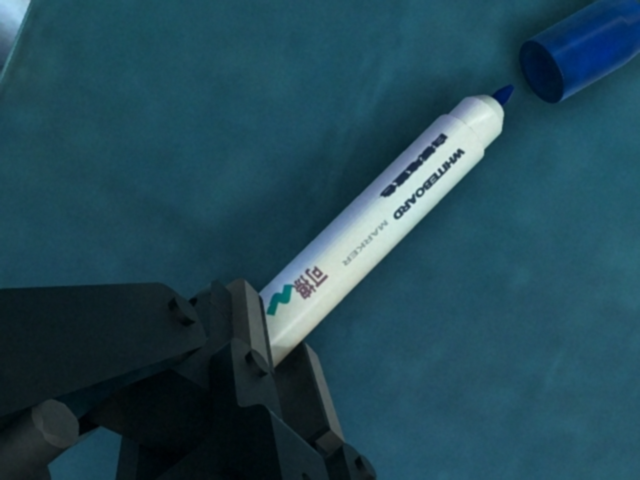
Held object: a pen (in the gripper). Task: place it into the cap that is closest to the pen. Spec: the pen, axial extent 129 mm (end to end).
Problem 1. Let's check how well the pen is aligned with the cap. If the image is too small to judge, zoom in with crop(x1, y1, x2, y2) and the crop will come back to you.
crop(360, 0, 580, 220)
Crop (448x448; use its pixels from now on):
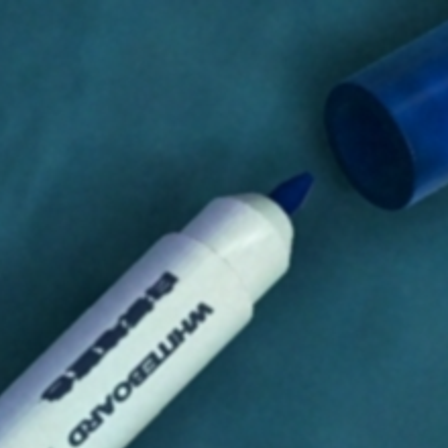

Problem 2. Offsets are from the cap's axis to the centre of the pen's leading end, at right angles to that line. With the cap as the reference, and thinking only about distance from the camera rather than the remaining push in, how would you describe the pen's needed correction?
Further from the camera

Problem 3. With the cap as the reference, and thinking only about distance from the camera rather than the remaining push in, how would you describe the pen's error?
Closer to the camera than the target

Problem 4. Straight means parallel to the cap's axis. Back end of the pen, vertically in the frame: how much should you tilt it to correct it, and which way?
14°, up

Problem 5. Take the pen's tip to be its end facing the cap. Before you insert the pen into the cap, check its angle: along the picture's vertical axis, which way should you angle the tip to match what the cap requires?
Down

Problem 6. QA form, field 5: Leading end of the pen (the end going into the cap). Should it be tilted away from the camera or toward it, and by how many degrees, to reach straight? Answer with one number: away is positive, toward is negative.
-7°

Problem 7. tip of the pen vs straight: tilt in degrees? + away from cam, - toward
+7°

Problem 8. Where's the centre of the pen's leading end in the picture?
(308, 177)

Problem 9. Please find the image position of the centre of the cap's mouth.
(366, 148)

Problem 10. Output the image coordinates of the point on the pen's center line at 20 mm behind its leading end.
(206, 278)

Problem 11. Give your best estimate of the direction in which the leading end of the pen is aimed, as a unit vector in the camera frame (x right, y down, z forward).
[0.71, -0.69, 0.15]

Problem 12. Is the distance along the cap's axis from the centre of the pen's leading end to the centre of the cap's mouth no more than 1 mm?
no

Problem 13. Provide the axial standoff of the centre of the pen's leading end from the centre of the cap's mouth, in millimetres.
11

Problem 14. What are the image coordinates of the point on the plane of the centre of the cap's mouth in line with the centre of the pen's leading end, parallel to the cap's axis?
(381, 135)

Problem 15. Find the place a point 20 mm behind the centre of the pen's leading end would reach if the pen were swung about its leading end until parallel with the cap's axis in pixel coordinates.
(178, 251)

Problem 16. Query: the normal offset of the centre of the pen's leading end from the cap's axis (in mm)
5
